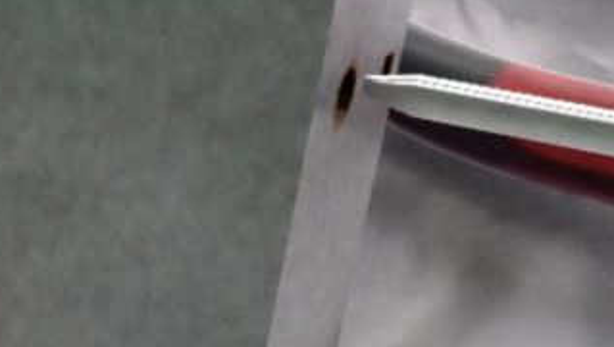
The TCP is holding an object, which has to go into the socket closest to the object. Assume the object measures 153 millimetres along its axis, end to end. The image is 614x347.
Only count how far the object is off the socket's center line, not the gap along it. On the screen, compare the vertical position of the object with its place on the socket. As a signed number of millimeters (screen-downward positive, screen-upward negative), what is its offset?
-2 mm
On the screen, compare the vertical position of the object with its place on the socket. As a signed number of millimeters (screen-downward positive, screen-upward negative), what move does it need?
+2 mm
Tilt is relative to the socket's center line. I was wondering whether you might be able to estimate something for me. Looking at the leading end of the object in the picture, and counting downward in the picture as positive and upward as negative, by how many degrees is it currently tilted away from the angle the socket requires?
+4°
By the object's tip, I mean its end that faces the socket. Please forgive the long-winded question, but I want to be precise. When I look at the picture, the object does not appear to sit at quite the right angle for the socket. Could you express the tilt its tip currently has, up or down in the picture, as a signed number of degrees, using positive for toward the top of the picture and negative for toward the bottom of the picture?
-4°
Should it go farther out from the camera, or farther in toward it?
Farther out from the camera, 3 mm.
